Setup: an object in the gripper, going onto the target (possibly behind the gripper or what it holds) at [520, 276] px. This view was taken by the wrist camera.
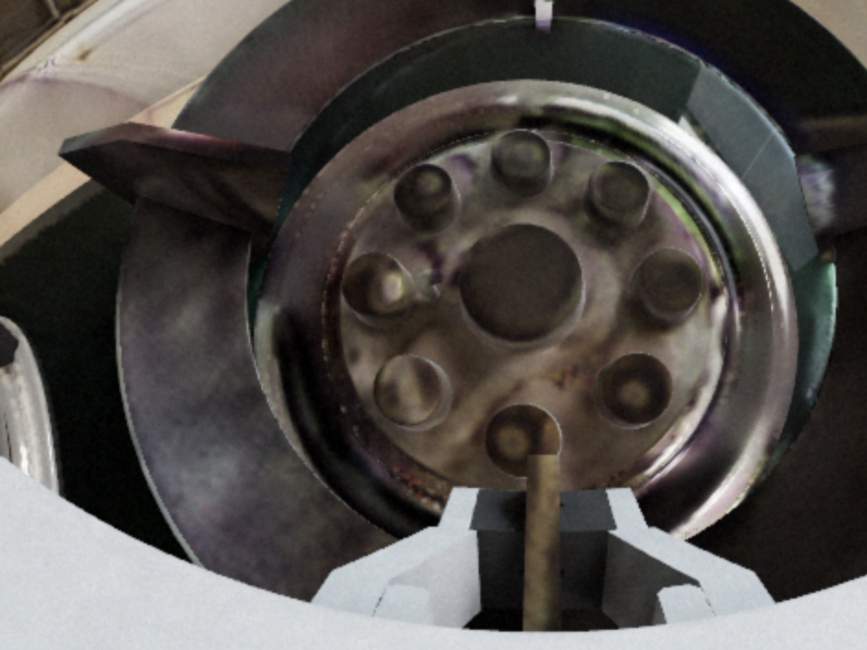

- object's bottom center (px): (542, 257)
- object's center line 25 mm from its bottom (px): (543, 220)
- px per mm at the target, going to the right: 3.0
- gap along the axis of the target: 10.1 mm
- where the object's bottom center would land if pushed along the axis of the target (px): (542, 269)
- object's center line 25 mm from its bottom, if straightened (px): (544, 219)

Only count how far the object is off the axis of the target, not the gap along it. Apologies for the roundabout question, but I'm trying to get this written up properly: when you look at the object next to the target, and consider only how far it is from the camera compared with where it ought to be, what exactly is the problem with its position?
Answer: It's too far from the camera

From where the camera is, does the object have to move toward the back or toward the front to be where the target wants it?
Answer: front

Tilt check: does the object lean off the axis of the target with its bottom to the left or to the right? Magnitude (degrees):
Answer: 0°

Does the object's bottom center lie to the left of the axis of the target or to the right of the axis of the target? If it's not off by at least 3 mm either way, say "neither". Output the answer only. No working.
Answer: right

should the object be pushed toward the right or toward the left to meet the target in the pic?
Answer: toward the left
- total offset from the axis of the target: 7.5 mm
